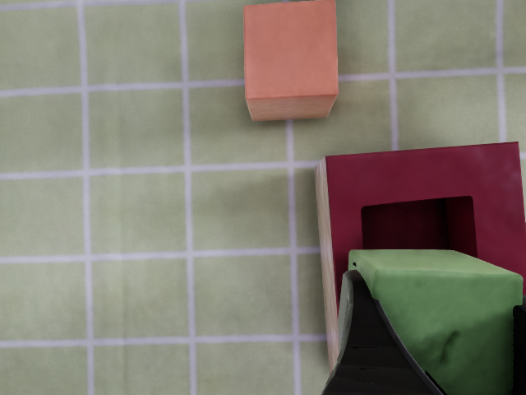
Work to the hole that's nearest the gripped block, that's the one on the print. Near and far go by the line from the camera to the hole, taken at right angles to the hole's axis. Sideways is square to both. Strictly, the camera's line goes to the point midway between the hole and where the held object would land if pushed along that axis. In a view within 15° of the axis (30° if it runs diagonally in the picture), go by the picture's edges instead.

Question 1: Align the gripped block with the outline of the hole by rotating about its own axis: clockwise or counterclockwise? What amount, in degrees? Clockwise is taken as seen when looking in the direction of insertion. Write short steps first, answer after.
Across its leading end, its midline runs from (399, 354) to (402, 248)
Matched to the hole, that would run from (404, 354) to (396, 248)
So it's rolled about 6° clockwise
=> Counterclockwise, 6°
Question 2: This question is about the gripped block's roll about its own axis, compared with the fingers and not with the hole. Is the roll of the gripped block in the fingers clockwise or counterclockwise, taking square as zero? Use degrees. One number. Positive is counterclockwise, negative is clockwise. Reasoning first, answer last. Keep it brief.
Across its leading end, its midline runs from (399, 354) to (402, 248)
Square in the fingers, that would run from (400, 354) to (401, 248)
So it's rolled about 1° clockwise
=> -1
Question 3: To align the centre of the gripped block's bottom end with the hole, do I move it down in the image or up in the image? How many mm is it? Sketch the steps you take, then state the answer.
Leading end at (400, 301), hole at (419, 255)
Gap along the axis ≈ 4.8 mm
Pushed straight in, it lands at (395, 297)
Its miss has a component of 48.9 px down in the image
Scale that way ≈ 2.93 px/mm
Offset = 48.9 / 2.93 = 16.7 mm
=> Up, 16.7 mm
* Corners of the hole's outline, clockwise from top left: (358, 203), (472, 195), (481, 307), (367, 314)
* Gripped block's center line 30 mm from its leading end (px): (440, 333)
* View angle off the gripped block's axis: 22°
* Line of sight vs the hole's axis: 22°
